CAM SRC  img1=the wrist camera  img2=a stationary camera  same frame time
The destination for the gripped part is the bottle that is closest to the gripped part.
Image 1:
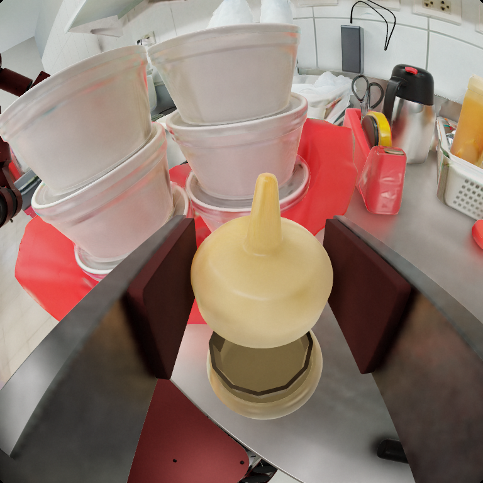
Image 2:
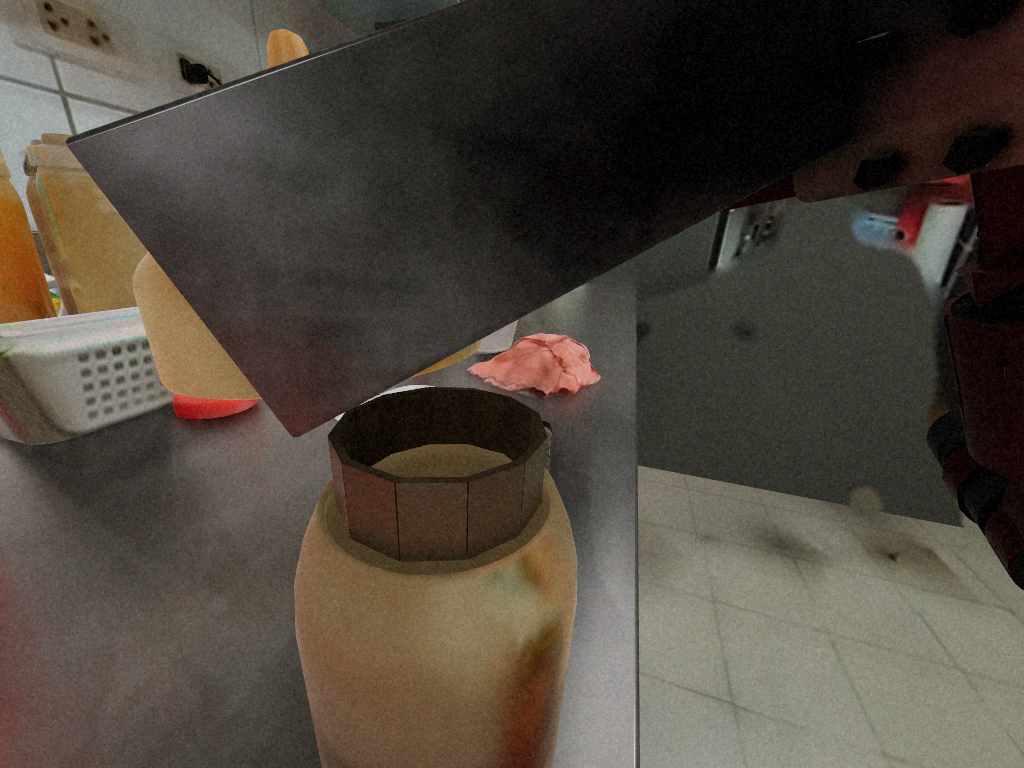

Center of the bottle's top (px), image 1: (259, 343)
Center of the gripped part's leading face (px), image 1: (260, 289)
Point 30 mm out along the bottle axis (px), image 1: (250, 305)
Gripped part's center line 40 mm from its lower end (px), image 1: (267, 179)
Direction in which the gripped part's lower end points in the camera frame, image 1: [0.02, 0.73, 0.68]
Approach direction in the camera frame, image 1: [0.14, 0.67, 0.73]
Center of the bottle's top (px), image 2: (442, 423)
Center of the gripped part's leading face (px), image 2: (344, 358)
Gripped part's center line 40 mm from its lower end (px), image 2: (287, 45)
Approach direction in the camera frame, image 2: [-0.05, 0.94, 0.35]
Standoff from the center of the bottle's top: 12.3 mm
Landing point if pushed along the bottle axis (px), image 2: (351, 430)
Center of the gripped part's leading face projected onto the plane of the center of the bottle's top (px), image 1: (263, 306)
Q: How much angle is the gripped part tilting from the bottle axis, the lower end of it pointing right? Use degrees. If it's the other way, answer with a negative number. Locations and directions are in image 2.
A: 5
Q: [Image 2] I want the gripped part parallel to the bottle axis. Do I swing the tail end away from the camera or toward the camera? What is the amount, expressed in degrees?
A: Toward, 6°
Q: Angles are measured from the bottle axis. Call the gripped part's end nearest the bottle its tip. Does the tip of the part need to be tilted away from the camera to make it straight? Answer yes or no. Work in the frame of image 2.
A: yes
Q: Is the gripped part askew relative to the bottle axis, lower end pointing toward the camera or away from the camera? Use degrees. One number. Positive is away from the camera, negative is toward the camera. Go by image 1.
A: -3
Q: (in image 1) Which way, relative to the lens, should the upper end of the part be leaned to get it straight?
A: Toward the lens
